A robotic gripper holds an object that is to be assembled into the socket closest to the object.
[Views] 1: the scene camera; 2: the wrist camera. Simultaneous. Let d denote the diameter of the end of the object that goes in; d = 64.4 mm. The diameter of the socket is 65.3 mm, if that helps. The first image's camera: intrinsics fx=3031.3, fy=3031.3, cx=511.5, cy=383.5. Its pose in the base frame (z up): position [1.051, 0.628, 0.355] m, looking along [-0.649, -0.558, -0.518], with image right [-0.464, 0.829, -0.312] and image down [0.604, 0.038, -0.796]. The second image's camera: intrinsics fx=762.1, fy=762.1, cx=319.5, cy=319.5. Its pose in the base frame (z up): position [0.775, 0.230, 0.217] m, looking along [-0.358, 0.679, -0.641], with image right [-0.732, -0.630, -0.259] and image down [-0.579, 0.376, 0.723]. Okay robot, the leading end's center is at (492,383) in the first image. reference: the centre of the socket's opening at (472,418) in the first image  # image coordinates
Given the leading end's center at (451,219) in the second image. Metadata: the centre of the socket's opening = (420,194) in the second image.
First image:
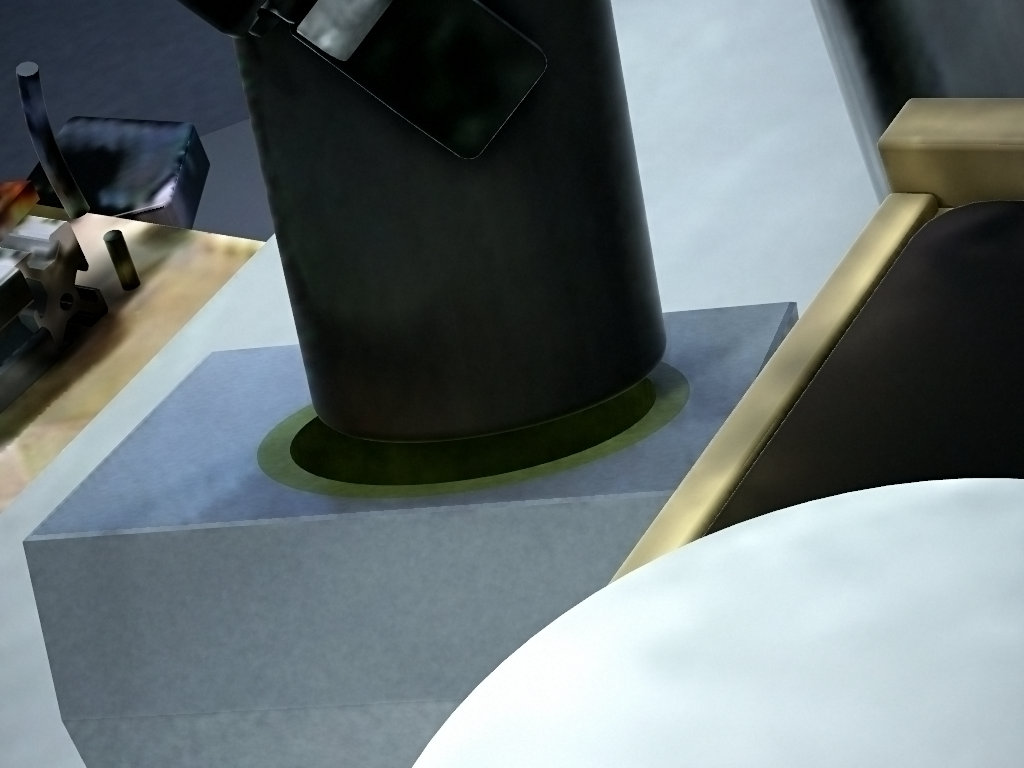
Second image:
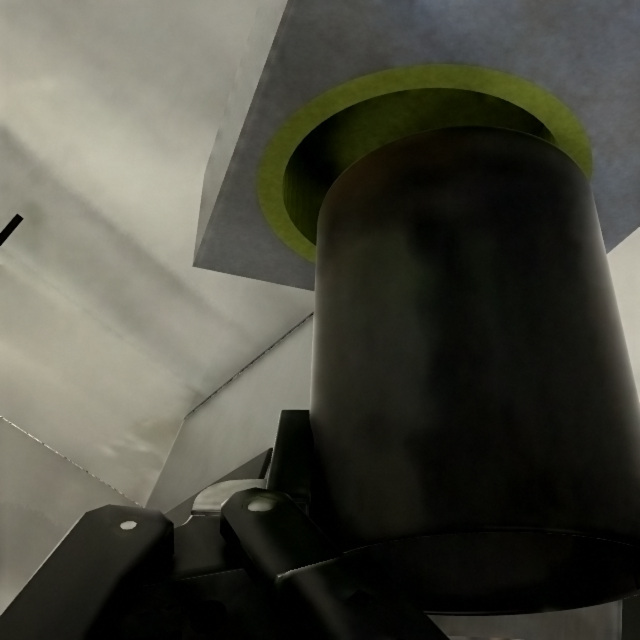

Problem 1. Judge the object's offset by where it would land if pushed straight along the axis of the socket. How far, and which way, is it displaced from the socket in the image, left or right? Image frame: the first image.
4.4 mm right

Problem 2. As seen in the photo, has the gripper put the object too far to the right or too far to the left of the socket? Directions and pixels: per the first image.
It has put it too far to the right.

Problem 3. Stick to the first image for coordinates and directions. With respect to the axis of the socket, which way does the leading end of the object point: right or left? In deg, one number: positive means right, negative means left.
1

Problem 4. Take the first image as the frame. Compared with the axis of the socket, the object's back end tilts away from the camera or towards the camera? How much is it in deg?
0°

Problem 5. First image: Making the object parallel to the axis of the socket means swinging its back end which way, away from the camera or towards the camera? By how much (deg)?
0°

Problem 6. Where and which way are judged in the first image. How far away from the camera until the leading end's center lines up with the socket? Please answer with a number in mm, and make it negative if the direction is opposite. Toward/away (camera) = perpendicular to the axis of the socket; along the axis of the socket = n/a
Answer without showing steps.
-7.9

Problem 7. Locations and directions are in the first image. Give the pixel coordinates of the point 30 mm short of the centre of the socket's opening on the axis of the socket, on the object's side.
(445,256)

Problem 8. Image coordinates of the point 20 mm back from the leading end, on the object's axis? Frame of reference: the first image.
(471,277)

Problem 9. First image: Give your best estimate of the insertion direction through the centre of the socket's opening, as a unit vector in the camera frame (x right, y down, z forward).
[0.16, 0.94, 0.30]

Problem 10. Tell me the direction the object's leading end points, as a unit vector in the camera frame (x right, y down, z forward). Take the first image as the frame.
[0.18, 0.94, 0.30]

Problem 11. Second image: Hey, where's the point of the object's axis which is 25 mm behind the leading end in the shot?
(459,308)

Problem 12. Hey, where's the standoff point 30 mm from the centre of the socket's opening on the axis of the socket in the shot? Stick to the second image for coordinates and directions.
(426,304)

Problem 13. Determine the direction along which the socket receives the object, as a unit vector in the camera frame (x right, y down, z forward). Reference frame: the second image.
[0.02, -0.87, 0.50]

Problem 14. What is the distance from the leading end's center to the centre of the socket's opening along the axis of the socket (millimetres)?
3.4

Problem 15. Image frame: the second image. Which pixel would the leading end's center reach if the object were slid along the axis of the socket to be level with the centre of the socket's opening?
(450,207)

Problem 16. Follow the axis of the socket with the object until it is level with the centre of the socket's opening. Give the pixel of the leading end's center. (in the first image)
(495,401)
